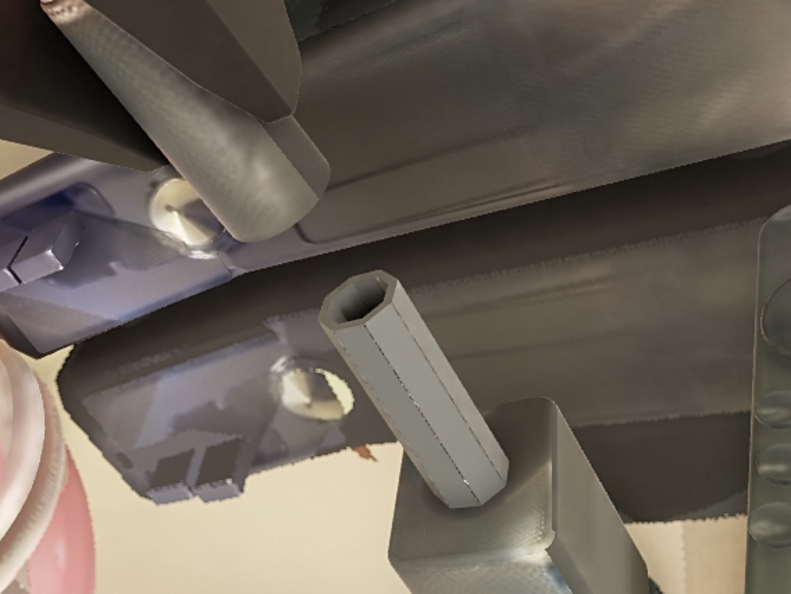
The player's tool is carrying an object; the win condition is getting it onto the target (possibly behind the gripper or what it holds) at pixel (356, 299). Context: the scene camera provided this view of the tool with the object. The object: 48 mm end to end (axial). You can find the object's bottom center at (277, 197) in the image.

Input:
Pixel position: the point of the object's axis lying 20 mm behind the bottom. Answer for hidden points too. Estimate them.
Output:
(197, 96)
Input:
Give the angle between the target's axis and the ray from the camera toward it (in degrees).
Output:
58 deg
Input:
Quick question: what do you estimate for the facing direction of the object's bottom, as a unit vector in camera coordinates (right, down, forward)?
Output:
[0.61, 0.65, 0.46]
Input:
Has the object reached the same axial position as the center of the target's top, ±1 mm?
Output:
No
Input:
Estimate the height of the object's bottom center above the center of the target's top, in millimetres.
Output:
18.4 mm
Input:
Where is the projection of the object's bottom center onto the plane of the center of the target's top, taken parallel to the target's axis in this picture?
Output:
(338, 290)
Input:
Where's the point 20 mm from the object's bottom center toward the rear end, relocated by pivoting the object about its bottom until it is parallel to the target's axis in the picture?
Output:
(204, 84)
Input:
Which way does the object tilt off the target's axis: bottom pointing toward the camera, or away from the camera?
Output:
Away
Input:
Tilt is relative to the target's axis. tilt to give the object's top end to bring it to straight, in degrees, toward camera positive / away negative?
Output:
-6°
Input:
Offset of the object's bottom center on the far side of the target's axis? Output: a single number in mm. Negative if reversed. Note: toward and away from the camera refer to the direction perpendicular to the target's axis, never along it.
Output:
5.0
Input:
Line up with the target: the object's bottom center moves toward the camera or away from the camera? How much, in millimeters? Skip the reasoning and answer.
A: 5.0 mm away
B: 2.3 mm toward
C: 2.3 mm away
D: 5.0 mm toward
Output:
D
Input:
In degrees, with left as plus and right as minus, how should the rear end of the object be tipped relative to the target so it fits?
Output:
-5°
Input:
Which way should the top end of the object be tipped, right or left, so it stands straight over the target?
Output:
It should be tipped right.
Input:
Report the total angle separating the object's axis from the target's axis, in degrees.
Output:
8 deg
